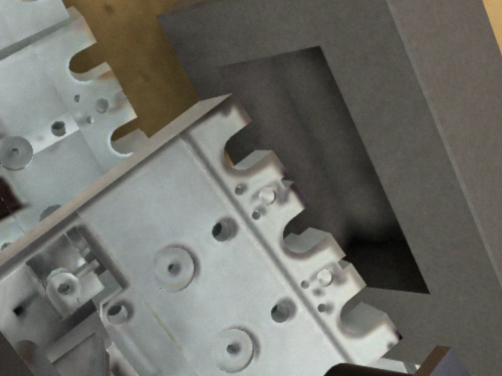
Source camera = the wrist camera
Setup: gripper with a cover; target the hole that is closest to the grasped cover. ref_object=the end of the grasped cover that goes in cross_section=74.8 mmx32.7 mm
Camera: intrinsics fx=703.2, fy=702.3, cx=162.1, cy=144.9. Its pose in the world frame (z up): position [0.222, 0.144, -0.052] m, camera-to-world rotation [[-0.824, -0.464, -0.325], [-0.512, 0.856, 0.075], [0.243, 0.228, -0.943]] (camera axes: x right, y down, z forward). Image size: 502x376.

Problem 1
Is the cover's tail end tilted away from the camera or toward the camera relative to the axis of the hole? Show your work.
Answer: If it were straight, the cover would be seen about 53° from end-on
It's seen about 76° from end-on
Its tail end leans 76 - 53 = 23° away from the camera, so its leading end points toward the camera
So: Away
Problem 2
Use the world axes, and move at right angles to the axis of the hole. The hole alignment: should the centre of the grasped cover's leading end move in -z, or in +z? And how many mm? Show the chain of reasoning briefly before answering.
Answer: Move right ≈ -0.1 mm, along [-0.84, 0.15, 0.51]
Move away from the camera ≈ 0.2 mm, along [-0.31, 0.64, -0.70]
z: -0.1 × 0.51 + 0.2 × -0.7 = -0.2 mm
So: -z, 0.2 mm
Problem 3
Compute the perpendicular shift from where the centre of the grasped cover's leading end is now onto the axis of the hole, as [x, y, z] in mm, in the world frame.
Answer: [0.0, 0.1, -0.2]
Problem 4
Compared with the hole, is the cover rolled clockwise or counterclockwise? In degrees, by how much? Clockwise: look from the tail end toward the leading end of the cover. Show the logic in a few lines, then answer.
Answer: Across its leading end, its midline runs from x=214, y=97 to x=371, y=321
Matched to the hole, that would run from x=226, y=98 to x=354, y=311
So it's rolled about 14° counterclockwise
So: Counterclockwise, 14°
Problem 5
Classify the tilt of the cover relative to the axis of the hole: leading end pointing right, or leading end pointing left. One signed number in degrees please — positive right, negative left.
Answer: 10
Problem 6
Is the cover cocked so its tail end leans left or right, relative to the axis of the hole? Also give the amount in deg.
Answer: Left, 10°
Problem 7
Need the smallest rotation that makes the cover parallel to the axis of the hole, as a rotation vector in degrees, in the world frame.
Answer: [22, -10, -4]
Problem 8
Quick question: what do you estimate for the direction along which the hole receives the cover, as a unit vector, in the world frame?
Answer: [-0.44, -0.75, -0.49]
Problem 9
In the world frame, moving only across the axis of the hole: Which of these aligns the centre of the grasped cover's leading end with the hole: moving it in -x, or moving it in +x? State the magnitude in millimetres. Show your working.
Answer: Move right ≈ -0.1 mm, along [-0.84, 0.15, 0.51]
Move away from the camera ≈ 0.2 mm, along [-0.31, 0.64, -0.70]
x: -0.1 × -0.84 + 0.2 × -0.31 = 0.0 mm
So: 0.0 mm
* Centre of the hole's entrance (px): x=322, y=179
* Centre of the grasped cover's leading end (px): x=294, y=212
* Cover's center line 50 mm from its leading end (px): x=144, y=330
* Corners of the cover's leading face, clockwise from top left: x=198, y=101, x=232, y=93, x=403, y=337, x=344, y=308
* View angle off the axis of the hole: 50°
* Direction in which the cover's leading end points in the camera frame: [0.79, -0.59, 0.16]
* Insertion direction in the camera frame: [0.63, -0.55, 0.55]
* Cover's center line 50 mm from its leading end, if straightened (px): x=179, y=345
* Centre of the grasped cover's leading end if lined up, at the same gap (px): x=293, y=212
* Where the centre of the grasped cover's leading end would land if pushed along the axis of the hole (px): x=322, y=179
